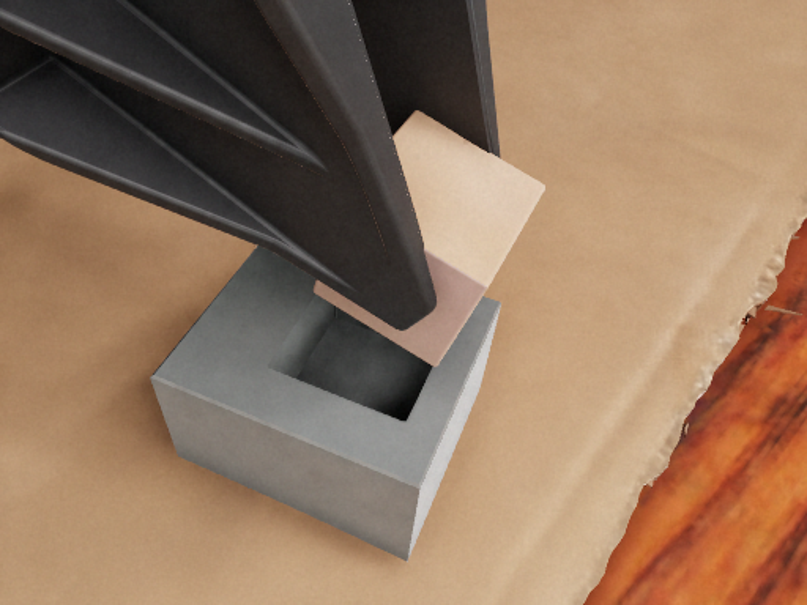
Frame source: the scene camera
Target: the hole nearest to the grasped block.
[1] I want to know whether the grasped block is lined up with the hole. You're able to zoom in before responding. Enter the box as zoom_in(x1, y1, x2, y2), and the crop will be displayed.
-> zoom_in(160, 60, 610, 510)
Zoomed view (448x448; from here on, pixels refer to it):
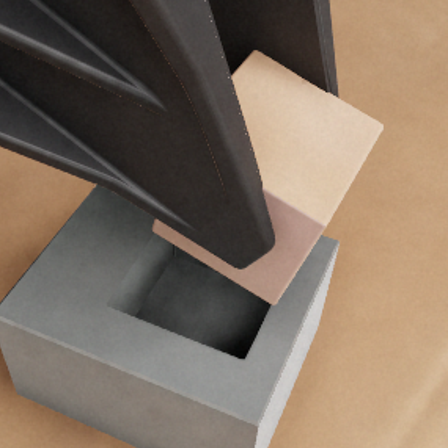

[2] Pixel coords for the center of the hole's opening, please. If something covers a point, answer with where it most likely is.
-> [205, 276]

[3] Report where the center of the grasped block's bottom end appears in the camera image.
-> [244, 221]

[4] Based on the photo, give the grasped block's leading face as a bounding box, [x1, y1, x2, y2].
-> [149, 145, 330, 307]

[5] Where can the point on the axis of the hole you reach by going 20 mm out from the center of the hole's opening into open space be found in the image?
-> [208, 210]

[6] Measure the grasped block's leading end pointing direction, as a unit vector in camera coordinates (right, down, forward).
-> [-0.26, 0.53, 0.81]

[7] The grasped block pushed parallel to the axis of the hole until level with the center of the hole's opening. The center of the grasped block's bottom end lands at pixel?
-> [242, 241]

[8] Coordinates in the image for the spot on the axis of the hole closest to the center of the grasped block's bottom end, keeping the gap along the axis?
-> [206, 257]

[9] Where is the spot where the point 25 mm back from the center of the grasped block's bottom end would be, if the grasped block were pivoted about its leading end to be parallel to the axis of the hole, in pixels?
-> [253, 128]

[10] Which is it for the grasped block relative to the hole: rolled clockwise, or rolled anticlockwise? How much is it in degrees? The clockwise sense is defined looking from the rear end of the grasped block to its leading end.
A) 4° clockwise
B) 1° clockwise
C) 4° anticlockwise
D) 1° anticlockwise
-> A

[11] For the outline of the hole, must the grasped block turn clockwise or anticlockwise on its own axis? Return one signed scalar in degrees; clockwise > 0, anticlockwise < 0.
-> -4

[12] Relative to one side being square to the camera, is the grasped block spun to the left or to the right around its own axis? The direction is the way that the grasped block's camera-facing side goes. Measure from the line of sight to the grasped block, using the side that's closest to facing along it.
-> left

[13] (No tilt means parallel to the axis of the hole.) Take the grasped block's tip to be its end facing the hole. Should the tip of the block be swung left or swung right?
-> It should be swung right.

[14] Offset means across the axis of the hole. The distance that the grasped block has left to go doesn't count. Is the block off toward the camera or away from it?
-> away

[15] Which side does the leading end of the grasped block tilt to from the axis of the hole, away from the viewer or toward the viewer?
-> away
